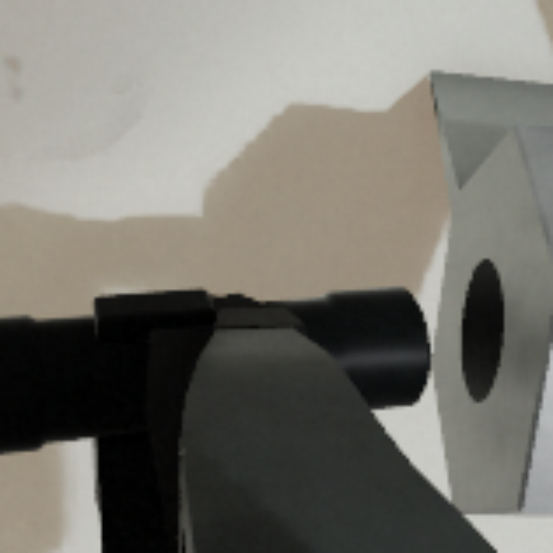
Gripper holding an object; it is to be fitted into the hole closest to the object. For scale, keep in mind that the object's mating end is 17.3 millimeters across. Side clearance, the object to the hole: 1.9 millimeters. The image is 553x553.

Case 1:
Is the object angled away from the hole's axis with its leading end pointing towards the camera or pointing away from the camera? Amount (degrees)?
8° away
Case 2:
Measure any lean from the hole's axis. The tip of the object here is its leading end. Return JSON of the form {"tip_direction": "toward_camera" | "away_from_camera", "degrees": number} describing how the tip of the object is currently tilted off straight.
{"tip_direction": "away_from_camera", "degrees": 8}
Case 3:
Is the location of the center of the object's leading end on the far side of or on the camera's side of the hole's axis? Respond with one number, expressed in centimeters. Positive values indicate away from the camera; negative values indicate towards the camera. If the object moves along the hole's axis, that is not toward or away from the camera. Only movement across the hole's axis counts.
-0.1
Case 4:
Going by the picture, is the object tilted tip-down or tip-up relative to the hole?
tip-up
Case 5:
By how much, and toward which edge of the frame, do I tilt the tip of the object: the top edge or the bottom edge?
8° toward the bottom edge
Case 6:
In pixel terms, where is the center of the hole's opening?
(480, 330)
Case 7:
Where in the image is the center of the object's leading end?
(410, 345)
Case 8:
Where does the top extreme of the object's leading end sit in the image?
(406, 285)
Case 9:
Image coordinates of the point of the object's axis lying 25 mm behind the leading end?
(240, 362)
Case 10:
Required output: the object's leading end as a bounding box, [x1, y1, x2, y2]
[390, 285, 434, 405]
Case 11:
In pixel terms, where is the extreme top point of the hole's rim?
(485, 258)
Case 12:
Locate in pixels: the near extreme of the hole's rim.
(503, 331)
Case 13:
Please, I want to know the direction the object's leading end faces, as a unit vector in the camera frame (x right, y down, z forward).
[0.95, -0.08, 0.30]
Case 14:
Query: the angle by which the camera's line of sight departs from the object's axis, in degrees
69
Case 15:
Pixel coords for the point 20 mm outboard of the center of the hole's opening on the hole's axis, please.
(347, 321)
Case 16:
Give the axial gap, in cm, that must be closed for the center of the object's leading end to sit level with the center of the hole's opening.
1.1 cm
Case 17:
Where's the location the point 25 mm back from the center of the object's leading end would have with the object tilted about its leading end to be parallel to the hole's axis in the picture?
(237, 334)
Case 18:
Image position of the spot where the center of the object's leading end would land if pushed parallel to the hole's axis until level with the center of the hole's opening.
(481, 349)
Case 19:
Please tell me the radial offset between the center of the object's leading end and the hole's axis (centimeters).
0.3
